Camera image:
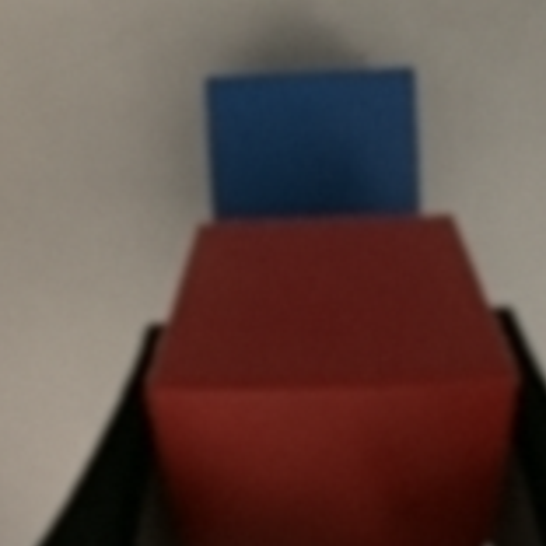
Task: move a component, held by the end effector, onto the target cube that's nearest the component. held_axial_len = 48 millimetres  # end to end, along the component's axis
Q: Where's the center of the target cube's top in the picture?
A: [315, 177]
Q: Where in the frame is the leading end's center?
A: [329, 319]
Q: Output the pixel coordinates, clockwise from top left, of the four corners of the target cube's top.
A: [202, 75], [417, 65], [425, 273], [215, 286]
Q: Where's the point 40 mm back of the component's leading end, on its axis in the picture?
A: [334, 464]
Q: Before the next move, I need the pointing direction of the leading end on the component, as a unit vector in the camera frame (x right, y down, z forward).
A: [-0.01, -0.29, 0.96]
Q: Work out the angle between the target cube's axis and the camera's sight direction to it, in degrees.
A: 7°
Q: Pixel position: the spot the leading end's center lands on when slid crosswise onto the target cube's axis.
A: [322, 192]
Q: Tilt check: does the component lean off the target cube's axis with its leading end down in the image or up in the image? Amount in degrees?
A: Up, 17°
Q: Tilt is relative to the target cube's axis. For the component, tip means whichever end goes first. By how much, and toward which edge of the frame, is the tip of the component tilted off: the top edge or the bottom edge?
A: 17° toward the top edge
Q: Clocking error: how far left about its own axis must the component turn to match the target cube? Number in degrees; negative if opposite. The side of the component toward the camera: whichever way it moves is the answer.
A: 0
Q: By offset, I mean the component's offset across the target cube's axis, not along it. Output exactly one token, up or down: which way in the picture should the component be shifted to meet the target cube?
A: up
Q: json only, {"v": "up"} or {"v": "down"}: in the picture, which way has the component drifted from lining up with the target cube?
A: {"v": "down"}
